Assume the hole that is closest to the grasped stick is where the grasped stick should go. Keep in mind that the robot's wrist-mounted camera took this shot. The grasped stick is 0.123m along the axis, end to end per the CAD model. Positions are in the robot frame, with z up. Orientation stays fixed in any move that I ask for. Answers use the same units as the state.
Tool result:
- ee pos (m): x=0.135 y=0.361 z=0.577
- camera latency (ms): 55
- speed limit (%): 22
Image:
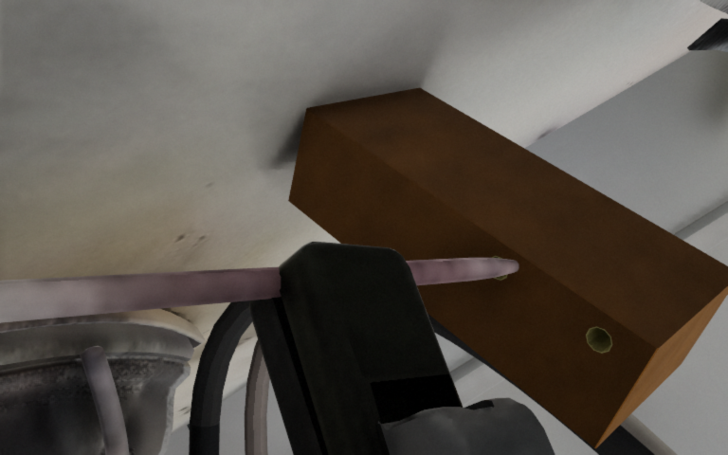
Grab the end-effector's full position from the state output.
x=0.135 y=0.361 z=0.577
